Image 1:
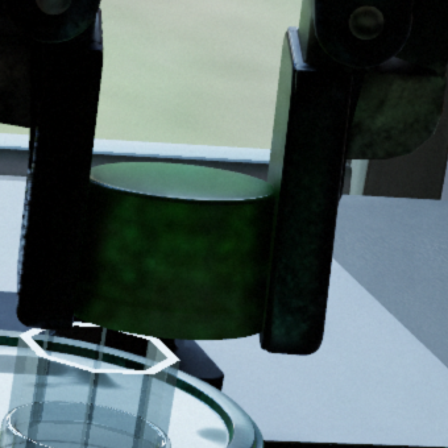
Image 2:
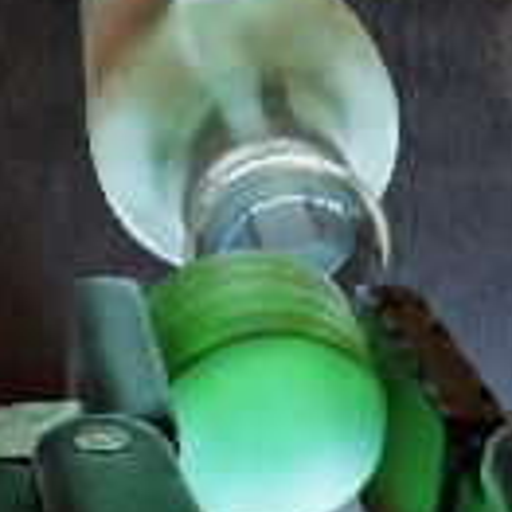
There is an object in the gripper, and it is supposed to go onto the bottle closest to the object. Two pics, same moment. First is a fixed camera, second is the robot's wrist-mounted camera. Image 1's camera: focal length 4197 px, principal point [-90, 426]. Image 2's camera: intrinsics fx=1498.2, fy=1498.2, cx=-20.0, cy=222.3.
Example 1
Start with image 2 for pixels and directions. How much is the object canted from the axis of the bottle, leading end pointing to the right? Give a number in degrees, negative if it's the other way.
-1
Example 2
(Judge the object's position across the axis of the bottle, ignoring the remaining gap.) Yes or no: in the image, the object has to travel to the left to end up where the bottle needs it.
No
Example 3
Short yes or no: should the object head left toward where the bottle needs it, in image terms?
No
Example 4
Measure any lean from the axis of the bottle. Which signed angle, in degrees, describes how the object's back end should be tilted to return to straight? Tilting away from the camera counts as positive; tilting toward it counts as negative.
-6°
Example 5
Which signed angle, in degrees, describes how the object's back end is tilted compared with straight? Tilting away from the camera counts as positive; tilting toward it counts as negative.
+6°
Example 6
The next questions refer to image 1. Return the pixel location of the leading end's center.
[167, 316]
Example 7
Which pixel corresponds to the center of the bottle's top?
[99, 347]
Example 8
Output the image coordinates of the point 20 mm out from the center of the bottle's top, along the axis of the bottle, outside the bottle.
[122, 198]
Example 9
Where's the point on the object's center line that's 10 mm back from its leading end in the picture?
[175, 240]
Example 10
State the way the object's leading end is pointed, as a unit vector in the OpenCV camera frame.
[-0.08, 0.97, 0.24]
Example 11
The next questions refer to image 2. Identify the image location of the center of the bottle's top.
[308, 312]
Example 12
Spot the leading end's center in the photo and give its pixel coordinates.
[239, 347]
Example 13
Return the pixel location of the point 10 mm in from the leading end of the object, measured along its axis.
[254, 396]
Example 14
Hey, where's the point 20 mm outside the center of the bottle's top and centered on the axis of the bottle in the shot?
[338, 394]
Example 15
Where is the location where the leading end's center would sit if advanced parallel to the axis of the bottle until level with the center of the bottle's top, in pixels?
[235, 330]
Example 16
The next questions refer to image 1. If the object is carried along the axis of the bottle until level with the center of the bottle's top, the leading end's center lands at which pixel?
[162, 349]
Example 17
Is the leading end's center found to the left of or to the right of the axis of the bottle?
Right
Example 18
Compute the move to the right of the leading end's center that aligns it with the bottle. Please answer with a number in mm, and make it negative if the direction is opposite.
-8.0
